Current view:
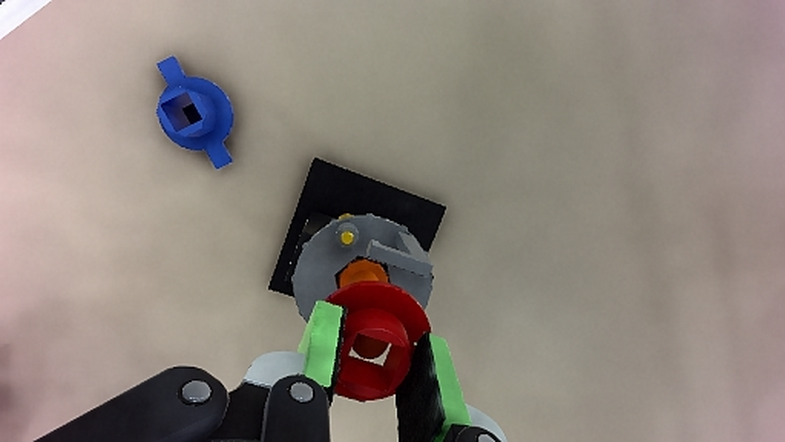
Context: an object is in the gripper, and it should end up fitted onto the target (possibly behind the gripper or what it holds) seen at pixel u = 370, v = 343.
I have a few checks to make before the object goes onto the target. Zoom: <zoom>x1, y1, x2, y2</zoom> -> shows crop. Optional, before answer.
<zoom>270, 220, 490, 440</zoom>
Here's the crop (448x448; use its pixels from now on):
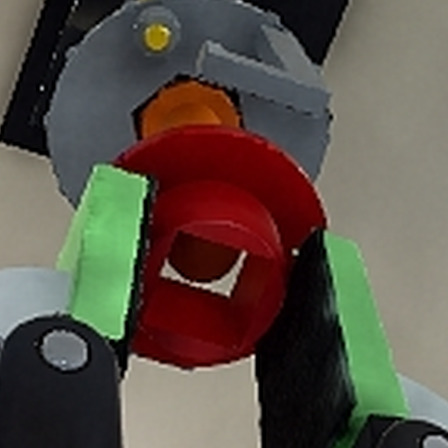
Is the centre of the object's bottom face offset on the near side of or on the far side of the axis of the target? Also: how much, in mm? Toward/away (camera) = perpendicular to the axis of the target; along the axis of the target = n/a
Near side, 2.1 mm
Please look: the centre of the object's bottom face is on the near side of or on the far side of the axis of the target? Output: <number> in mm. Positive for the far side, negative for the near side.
-2.1
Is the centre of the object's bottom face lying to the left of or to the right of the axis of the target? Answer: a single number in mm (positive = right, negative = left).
-0.2
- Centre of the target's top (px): (205, 252)
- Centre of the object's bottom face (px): (202, 241)
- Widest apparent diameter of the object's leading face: 249 px
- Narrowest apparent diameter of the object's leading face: 229 px
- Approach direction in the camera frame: [-0.10, -0.19, 0.98]
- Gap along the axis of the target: 0.4 mm
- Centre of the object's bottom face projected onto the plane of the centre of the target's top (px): (202, 240)
